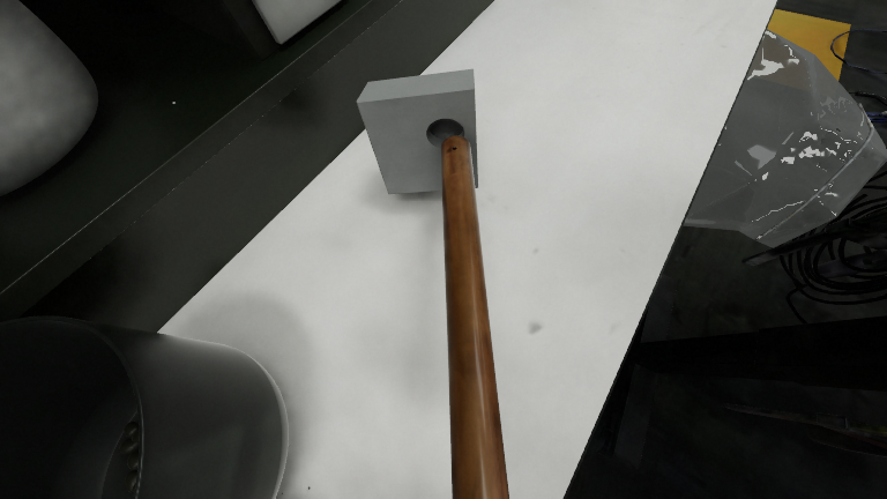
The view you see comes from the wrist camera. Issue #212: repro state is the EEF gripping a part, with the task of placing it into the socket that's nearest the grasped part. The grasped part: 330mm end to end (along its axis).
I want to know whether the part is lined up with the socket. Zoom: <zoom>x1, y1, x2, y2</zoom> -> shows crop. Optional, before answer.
<zoom>410, 80, 530, 200</zoom>
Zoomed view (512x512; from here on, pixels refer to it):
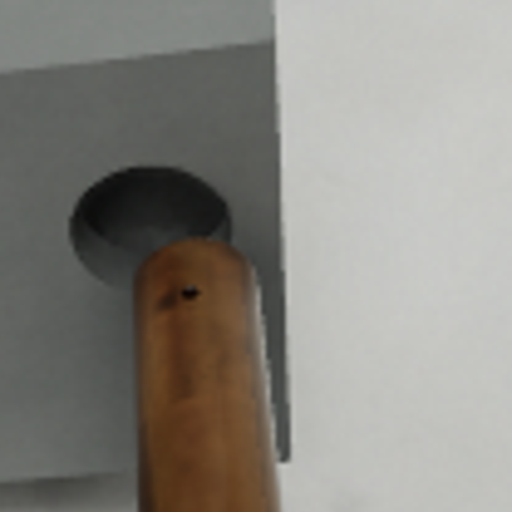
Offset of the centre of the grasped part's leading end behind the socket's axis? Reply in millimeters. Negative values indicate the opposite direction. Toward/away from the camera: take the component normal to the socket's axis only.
4
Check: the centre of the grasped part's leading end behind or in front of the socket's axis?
behind
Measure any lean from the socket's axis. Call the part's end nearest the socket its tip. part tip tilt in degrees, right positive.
-3
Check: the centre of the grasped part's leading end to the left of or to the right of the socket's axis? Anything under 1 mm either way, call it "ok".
right
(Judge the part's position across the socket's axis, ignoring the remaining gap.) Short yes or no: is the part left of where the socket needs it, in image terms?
No
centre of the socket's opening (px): [150, 232]
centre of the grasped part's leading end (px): [193, 276]
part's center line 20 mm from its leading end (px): [199, 360]
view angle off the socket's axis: 27°
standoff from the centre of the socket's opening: 2 mm
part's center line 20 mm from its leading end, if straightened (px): [190, 361]
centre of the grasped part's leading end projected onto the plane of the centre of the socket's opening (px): [193, 267]
